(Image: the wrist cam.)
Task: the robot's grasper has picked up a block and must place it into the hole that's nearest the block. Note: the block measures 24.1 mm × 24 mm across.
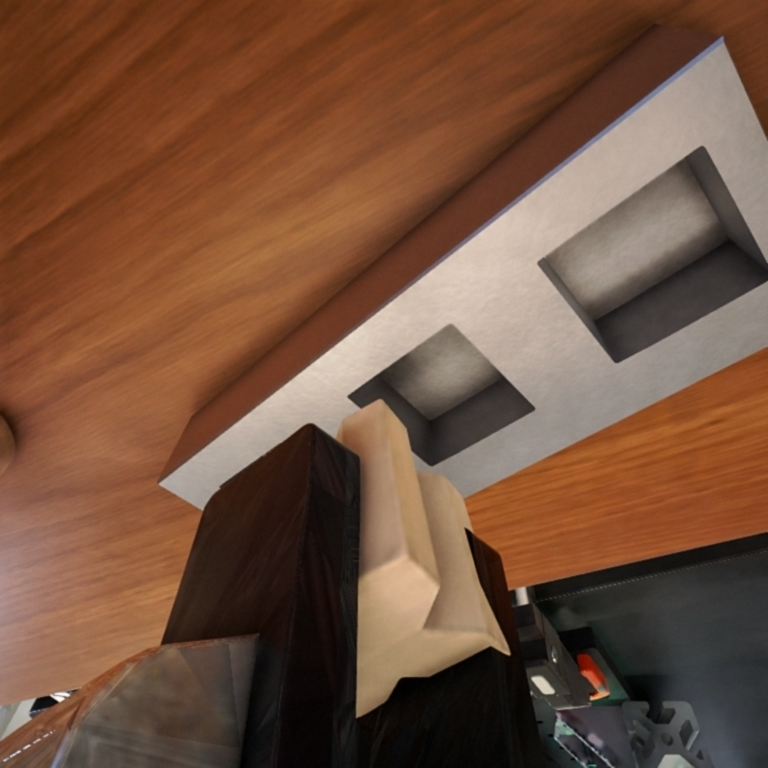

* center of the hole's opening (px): [440, 402]
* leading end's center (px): [357, 486]
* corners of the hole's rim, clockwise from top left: [345, 396], [452, 320], [536, 409], [431, 467]
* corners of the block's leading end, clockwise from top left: [239, 475], [383, 395], [463, 497], [336, 559]
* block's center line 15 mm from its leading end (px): [363, 574]
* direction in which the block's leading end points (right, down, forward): [-0.10, -0.56, 0.82]
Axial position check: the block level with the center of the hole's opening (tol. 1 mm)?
no
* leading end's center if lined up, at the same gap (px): [446, 514]
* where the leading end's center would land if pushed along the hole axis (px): [370, 377]
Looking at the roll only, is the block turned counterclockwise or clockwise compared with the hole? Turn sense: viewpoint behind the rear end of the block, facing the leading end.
clockwise
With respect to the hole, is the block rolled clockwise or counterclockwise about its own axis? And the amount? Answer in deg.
clockwise, 11 degrees
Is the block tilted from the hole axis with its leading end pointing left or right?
left
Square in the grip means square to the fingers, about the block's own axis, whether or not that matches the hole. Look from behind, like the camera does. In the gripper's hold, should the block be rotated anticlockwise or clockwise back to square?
It should be rotated anticlockwise by 11 degrees.
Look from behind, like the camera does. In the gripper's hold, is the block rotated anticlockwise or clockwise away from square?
It's rotated clockwise by 11 degrees.
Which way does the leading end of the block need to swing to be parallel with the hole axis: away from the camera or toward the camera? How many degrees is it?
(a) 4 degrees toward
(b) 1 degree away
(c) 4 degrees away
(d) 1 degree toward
a
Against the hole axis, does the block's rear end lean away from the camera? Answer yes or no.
no
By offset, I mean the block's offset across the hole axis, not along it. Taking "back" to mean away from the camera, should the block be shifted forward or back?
back
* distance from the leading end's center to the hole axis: 14.8 mm
